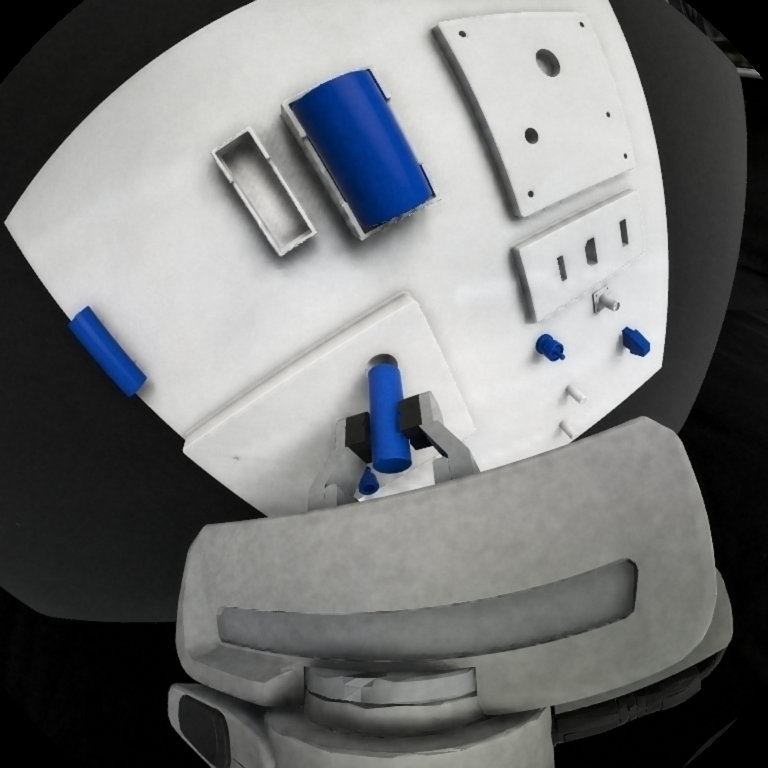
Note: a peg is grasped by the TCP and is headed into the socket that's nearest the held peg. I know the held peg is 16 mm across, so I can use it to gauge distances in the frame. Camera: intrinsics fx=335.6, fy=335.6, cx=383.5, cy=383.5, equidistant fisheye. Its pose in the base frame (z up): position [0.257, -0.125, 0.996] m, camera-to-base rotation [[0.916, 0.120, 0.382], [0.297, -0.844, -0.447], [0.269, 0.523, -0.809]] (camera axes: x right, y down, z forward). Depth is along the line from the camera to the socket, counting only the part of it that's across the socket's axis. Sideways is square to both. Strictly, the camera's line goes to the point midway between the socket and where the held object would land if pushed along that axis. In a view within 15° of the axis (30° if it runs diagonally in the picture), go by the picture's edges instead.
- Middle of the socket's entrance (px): (381, 368)
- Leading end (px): (384, 374)
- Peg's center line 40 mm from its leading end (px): (390, 446)
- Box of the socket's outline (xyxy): [365, 354, 397, 383]
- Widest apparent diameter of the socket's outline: 33 px
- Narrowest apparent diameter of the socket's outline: 28 px
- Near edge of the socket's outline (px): (374, 356)
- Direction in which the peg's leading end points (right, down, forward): [-0.07, -0.78, 0.63]
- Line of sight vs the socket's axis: 34 degrees
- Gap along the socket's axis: 0.0058 m
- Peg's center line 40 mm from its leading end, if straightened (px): (411, 424)
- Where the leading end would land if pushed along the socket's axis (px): (380, 368)
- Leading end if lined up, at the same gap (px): (384, 374)

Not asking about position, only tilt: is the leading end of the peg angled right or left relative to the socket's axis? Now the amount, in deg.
Right, 17 degrees

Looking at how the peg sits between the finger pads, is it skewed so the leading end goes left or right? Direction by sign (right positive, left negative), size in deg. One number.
0

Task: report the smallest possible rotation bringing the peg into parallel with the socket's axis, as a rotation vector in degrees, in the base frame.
[-21, 5, 0]

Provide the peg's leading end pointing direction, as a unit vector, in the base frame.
[0.08, 0.36, -0.93]

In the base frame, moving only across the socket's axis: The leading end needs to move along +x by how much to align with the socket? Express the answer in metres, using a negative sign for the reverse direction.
0.0005

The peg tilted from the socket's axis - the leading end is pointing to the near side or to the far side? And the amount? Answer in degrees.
Near side, 13 degrees

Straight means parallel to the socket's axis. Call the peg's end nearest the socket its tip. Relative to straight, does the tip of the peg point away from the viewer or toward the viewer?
toward

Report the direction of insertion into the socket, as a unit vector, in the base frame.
[0.00, 0.00, -1.00]
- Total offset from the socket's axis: 0.0006 m
